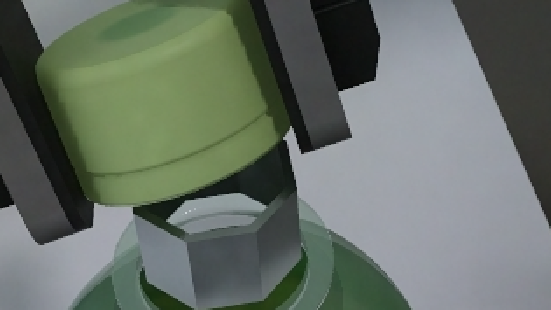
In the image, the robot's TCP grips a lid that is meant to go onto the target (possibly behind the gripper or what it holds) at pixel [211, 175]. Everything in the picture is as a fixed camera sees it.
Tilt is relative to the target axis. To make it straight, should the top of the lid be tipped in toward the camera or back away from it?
It should be tipped 24 degrees in toward the camera.
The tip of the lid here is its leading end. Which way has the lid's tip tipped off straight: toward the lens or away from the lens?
Toward the lens, by 24°.
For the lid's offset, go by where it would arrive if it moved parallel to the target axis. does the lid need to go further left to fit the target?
no
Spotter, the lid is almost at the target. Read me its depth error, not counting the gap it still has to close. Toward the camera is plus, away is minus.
+2.4 mm
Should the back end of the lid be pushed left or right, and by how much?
Right, 12°
